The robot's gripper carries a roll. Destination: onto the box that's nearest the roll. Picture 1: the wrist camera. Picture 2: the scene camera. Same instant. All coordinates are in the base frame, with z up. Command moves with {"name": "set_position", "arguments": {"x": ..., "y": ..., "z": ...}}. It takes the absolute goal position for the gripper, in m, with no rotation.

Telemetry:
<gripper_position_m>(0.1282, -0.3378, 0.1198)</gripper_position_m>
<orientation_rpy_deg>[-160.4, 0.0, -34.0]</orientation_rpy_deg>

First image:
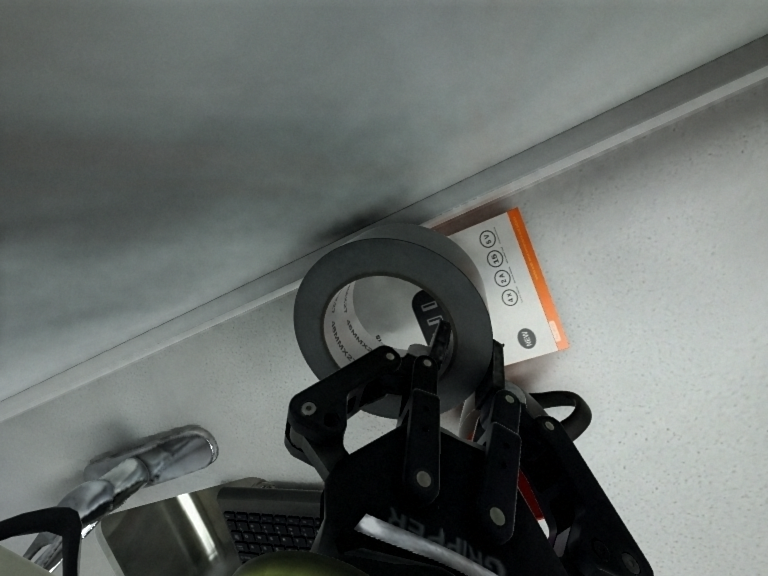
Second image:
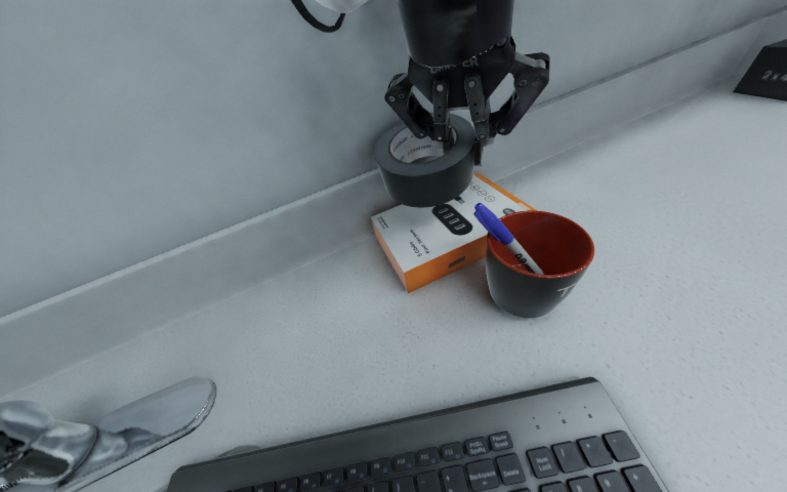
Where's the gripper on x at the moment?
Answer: 0.1282 m
